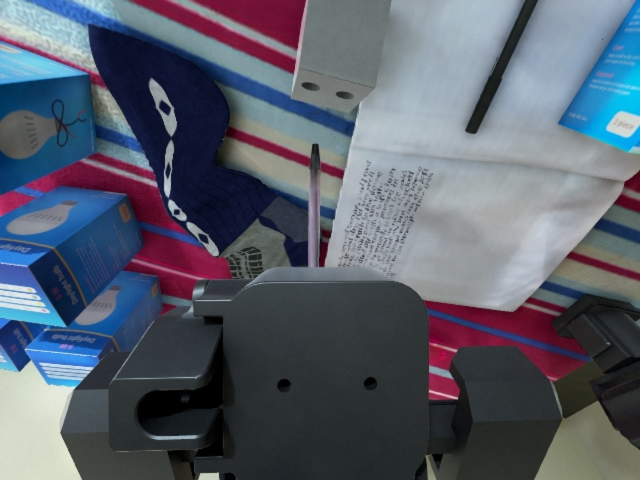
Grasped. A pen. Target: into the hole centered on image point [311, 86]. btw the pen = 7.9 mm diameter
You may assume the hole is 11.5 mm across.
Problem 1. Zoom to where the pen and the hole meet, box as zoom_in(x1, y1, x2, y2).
zoom_in(220, 50, 400, 230)
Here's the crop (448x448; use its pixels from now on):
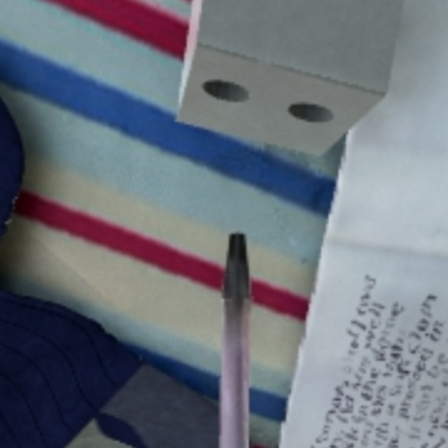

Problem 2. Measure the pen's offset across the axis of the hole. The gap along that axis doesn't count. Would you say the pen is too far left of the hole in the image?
No

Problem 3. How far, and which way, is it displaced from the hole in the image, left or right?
7.8 mm right

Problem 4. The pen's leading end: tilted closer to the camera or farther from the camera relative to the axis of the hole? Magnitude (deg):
closer, 2 degrees

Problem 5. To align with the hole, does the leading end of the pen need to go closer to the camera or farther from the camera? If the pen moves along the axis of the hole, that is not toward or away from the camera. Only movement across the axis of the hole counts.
closer

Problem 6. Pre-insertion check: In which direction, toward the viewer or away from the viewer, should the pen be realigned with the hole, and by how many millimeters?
Toward the viewer, 6.3 mm

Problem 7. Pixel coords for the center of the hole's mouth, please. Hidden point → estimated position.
[226, 91]

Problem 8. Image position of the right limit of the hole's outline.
[250, 96]

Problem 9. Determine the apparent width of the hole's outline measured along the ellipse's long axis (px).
50 px

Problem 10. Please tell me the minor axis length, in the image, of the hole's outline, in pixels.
19 px

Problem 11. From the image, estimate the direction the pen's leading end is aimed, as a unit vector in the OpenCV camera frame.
[0.02, -0.98, -0.20]

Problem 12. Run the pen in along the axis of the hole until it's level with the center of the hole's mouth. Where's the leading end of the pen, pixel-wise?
[257, 107]

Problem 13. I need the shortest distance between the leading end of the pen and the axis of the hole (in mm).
10.1 mm
